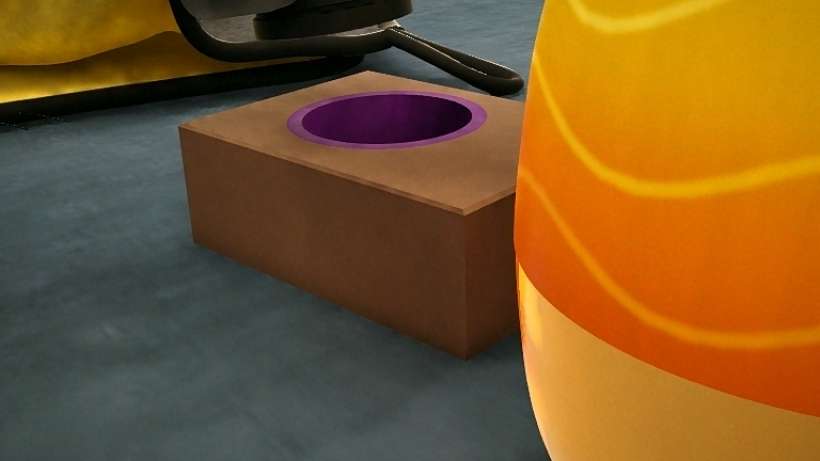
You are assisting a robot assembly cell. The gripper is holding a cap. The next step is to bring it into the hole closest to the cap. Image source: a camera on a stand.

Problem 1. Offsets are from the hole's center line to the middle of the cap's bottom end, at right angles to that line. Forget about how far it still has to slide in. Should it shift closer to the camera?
Yes
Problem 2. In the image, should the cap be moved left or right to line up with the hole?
Right
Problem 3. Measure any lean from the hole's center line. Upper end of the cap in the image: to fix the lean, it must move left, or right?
right
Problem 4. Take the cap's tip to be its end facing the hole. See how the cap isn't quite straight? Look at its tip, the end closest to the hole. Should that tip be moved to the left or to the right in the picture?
Left
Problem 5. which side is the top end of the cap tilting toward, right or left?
left
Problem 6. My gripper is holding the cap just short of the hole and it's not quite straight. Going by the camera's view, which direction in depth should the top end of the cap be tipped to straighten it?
Toward the camera
